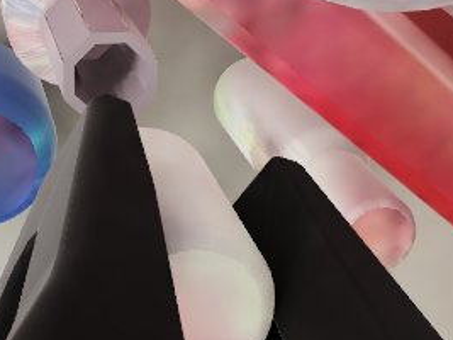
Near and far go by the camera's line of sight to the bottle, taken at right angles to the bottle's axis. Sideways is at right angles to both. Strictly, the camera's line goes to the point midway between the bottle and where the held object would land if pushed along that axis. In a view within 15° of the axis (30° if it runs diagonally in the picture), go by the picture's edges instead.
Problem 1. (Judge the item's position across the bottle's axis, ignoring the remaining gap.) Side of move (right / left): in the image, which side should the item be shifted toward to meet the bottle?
Right
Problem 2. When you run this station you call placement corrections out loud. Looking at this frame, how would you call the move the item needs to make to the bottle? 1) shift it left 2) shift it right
2
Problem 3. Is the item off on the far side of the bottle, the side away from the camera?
Yes
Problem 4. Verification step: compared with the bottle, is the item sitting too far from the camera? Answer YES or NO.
YES
